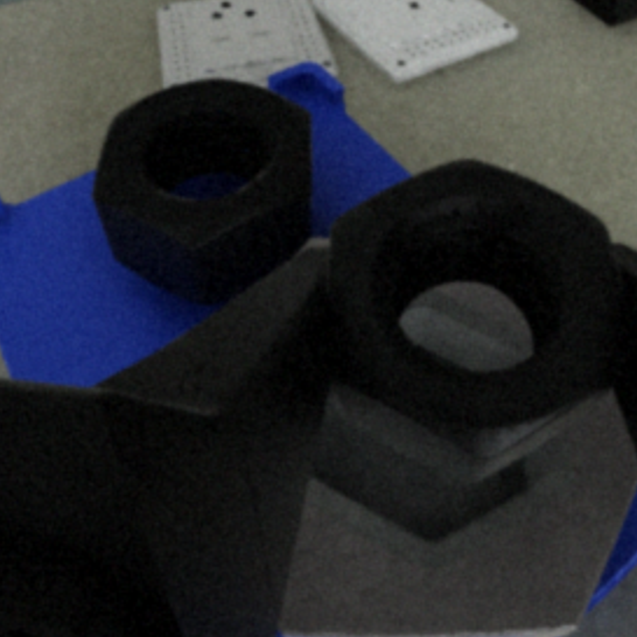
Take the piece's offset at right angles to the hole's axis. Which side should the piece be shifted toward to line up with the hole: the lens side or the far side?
the lens side

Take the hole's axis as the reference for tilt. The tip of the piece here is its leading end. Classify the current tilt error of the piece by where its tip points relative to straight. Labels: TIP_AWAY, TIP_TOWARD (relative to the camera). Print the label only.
TIP_AWAY

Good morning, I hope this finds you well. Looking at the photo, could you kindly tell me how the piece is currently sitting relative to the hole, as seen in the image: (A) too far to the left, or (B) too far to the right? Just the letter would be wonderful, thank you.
B

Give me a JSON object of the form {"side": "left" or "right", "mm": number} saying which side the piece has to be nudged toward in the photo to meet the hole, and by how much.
{"side": "left", "mm": 3}
